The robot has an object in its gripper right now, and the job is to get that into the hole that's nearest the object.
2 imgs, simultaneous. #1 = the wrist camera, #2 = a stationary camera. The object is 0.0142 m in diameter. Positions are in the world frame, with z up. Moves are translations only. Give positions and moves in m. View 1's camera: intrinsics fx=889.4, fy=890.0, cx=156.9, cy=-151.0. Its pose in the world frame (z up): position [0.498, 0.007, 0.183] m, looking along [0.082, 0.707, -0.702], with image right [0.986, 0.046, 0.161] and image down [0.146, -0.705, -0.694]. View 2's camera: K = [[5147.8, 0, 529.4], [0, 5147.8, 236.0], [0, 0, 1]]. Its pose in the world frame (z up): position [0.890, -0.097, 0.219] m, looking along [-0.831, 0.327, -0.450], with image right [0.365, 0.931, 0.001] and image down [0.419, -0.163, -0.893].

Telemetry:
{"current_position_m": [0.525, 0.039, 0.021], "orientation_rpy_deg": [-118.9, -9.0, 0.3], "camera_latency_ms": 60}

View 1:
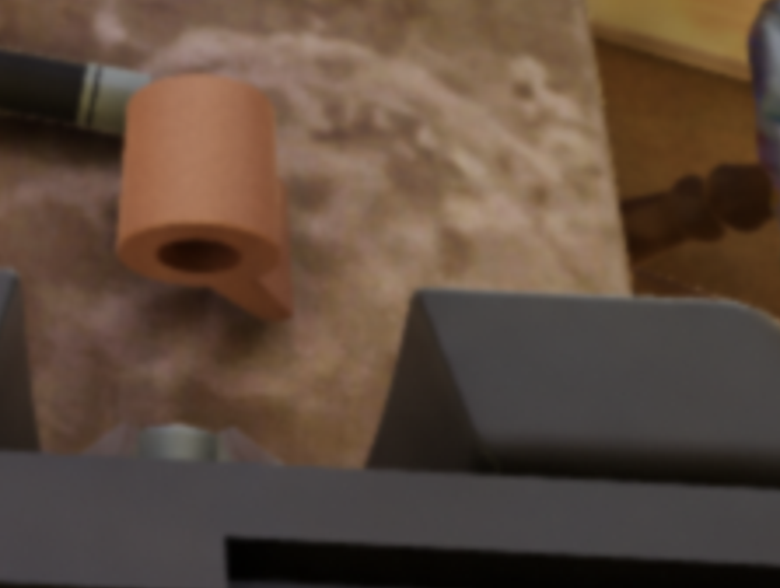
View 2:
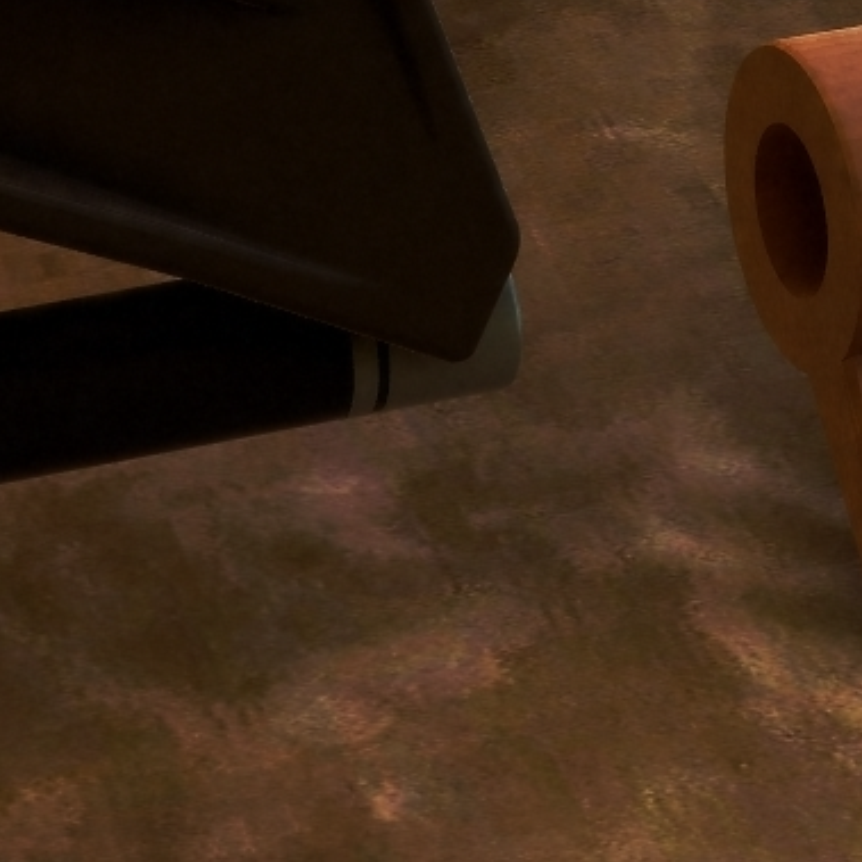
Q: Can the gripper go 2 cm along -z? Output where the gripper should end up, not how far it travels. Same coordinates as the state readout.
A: [0.525, 0.039, 0.001]
